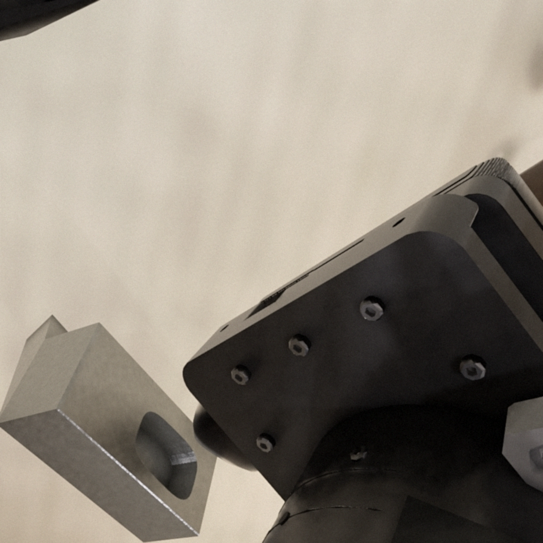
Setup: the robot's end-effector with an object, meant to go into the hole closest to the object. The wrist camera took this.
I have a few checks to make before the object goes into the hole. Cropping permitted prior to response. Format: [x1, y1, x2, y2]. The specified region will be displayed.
[80, 350, 270, 540]
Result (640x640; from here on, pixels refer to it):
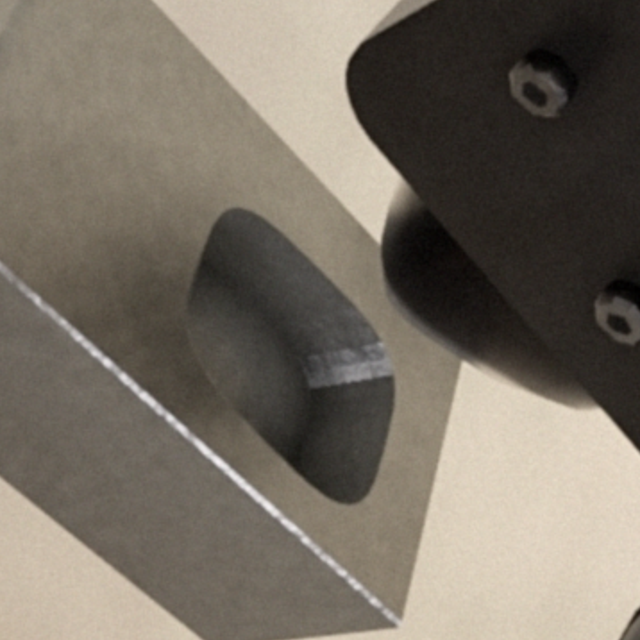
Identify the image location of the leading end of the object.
(465, 307)
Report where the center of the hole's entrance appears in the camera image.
(297, 354)
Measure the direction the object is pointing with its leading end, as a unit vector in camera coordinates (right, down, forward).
[-0.66, 0.50, 0.57]
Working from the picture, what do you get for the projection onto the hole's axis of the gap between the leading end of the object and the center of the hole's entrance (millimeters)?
14
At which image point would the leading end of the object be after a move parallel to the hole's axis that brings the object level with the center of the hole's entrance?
(378, 323)
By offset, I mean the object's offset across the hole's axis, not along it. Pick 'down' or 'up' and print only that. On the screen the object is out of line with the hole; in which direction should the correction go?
down
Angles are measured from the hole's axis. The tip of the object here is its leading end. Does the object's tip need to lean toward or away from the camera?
It needs to lean toward the camera.
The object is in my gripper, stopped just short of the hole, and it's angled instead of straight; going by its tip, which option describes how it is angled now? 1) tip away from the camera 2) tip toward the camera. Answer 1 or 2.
1
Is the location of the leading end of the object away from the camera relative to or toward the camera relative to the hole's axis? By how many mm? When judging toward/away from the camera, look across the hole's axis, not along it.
18 mm away
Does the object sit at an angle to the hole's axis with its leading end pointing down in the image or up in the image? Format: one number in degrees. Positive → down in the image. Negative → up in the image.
12
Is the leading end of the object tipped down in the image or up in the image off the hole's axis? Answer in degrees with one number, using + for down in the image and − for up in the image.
12
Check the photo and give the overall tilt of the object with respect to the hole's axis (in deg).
20
